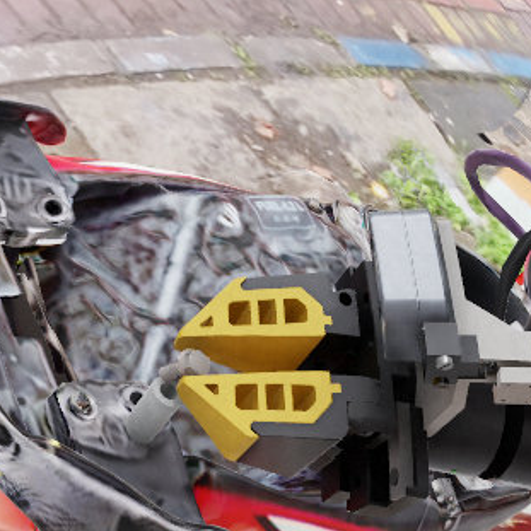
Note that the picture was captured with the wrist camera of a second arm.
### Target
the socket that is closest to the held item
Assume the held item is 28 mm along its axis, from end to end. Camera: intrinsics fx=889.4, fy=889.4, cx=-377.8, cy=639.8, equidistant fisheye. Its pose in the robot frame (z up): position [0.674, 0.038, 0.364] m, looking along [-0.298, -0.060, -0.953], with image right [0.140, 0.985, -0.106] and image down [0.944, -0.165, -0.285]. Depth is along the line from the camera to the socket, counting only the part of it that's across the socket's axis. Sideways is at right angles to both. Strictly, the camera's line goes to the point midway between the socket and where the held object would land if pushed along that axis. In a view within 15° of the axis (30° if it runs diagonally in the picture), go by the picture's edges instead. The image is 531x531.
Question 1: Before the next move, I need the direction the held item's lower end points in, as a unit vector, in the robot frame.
[-0.37, -0.03, -0.93]
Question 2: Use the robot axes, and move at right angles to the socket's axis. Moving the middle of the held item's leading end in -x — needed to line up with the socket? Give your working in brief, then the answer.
Move right ≈ 5.5 mm, along [0.81, 0.59, 0.00]
Move away from the camera ≈ -4.4 mm, along [-0.59, 0.81, 0.00]
x: 5.5 × 0.81 + -4.4 × -0.59 = 7.1 mm
So: No
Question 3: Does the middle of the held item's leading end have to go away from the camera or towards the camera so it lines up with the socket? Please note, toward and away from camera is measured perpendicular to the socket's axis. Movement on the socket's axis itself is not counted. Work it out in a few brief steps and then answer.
Lower end at [164, 374], socket at [168, 391]
Gap along the axis ≈ 1.9 mm
Pushed straight in, it lands at [162, 377]
Its miss has a component of 7.3 px away from the camera
Scale that way ≈ 1.65 px/mm
Offset = 7.3 / 1.65 = 4.4 mm
So: Towards
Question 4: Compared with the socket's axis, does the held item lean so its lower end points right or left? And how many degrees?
Left, 18°
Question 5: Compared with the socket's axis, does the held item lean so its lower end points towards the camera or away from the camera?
Away
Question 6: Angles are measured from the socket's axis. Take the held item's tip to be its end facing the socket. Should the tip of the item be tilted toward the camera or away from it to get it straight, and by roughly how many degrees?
Toward the camera, 12°
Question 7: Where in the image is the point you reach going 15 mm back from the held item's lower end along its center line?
[183, 367]
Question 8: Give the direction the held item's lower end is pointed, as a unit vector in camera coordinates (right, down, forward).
[0.02, -0.08, 1.00]
